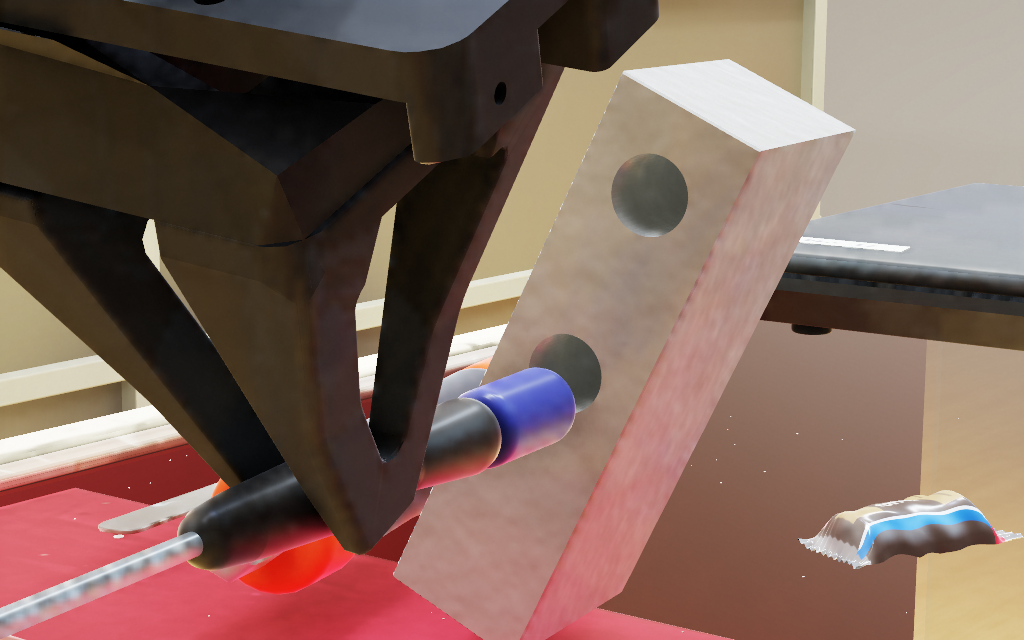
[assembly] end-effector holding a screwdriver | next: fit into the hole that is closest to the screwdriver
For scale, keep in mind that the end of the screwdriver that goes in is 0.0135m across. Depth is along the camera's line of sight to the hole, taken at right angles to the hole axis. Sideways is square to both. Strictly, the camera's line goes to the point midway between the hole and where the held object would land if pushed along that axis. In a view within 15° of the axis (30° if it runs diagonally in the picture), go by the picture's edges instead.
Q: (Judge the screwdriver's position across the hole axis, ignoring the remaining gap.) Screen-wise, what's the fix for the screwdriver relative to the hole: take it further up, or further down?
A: Take it further up on the screen.

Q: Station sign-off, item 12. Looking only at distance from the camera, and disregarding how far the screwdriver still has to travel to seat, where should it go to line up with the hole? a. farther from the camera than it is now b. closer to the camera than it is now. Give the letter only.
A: a
